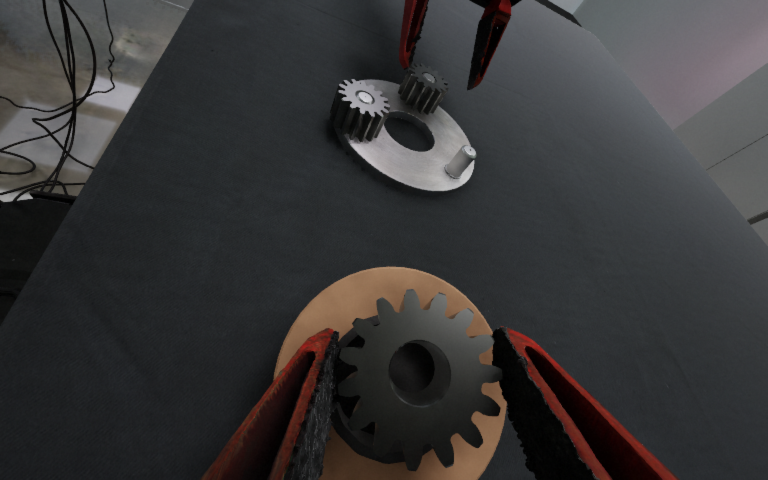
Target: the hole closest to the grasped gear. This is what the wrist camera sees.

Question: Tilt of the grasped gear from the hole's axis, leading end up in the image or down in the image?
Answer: Down

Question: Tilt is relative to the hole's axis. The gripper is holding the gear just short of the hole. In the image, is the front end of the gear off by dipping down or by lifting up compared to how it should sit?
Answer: down
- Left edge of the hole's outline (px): (333, 384)

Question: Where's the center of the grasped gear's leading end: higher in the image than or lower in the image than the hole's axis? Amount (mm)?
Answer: Higher, 6.8 mm
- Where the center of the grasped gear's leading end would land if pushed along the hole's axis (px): (404, 362)
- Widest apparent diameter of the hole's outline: 131 px
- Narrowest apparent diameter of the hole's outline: 118 px
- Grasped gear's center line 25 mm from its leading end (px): (419, 372)
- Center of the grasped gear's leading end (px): (411, 366)
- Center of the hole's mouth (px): (394, 383)

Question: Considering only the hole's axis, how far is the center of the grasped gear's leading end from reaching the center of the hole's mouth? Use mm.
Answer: Can't tell exactly from nearly end-on: about 6 to 19 mm. A side view would settle it.

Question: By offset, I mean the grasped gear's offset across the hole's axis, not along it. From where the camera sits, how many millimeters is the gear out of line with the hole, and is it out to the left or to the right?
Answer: 3.6 mm, to the right

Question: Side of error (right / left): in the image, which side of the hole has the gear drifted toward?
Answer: Right
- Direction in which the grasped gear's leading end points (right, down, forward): [0.00, 0.32, 0.95]
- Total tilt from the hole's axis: 7.7 degrees
